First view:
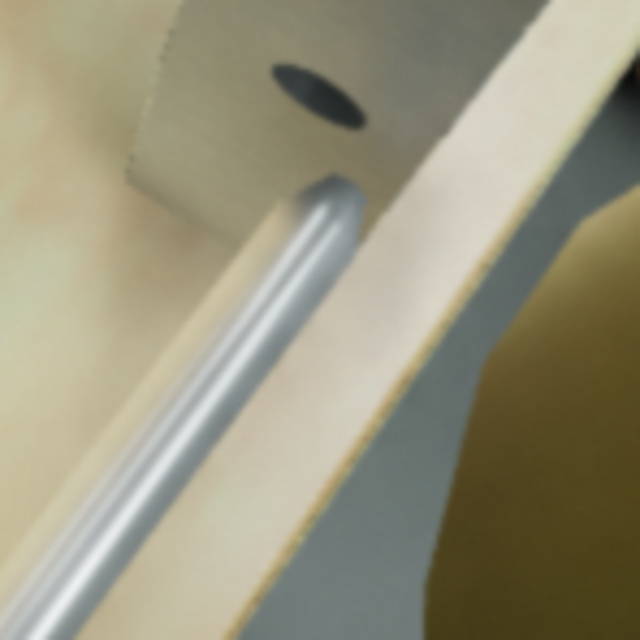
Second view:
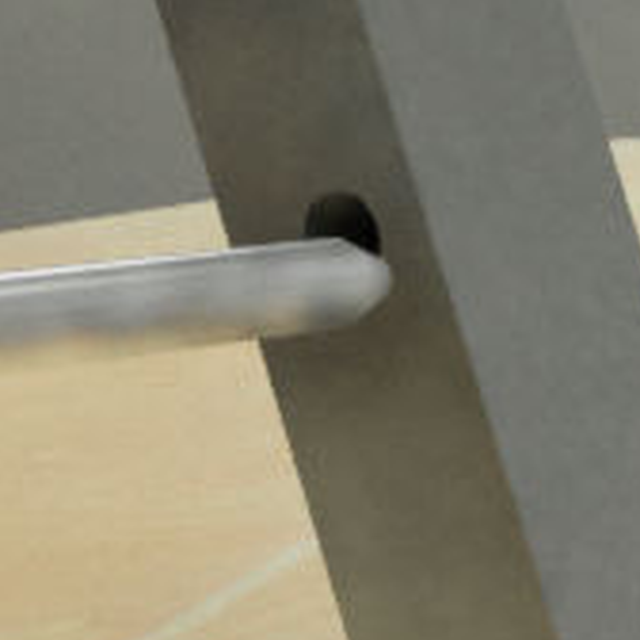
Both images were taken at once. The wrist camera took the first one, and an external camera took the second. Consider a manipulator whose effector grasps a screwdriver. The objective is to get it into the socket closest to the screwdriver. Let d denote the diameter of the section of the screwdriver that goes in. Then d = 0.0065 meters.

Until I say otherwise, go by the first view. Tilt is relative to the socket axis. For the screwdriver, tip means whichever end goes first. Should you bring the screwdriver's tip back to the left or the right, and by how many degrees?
The left, 4°

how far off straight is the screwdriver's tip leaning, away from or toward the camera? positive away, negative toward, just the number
+5°

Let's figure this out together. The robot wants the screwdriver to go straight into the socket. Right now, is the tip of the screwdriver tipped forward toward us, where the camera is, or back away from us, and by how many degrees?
Back away from us, 5 degrees.

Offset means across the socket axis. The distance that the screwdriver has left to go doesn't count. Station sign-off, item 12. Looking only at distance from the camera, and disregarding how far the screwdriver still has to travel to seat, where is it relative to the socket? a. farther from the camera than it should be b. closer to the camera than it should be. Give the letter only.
a

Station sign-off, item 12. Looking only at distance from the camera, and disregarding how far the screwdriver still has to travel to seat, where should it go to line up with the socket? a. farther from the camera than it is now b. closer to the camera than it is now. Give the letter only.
b

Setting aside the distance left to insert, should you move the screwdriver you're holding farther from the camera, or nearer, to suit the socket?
Nearer

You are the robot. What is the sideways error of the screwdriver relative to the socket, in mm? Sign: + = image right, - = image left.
+5.0 mm

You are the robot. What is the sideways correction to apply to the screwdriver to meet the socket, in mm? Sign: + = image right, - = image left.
-5.0 mm

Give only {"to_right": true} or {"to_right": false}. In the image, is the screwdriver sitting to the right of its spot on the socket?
{"to_right": true}
